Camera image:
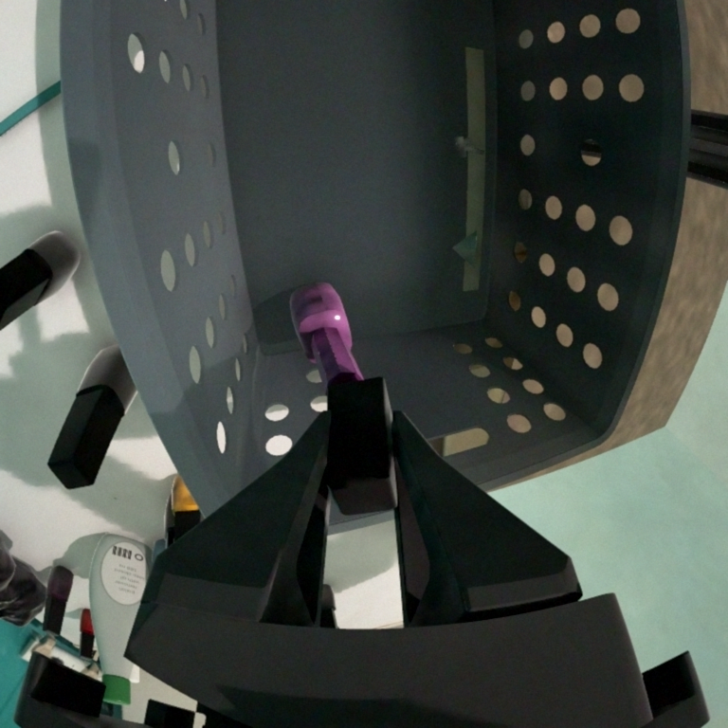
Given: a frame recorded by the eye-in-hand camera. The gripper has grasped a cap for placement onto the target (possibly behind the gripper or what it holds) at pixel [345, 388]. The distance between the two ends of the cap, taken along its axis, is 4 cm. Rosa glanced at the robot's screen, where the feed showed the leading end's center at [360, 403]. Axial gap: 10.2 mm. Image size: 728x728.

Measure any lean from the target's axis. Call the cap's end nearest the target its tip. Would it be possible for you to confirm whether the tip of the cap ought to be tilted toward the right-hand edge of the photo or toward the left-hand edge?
It ought to be tilted toward the left-hand edge.
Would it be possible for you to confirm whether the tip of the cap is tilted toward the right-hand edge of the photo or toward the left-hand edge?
It is tilted toward the right-hand edge.
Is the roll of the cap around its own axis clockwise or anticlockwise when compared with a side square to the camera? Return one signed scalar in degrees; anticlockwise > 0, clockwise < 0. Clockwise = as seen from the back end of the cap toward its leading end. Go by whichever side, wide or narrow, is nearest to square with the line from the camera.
11
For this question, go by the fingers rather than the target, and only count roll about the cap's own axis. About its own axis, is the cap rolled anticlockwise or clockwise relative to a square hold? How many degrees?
12 degrees anticlockwise
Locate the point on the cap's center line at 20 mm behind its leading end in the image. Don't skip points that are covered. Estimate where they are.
[361, 445]
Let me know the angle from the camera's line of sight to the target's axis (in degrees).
37
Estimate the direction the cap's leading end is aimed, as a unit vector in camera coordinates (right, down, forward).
[-0.02, -0.56, 0.83]
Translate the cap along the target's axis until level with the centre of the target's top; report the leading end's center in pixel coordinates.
[353, 386]
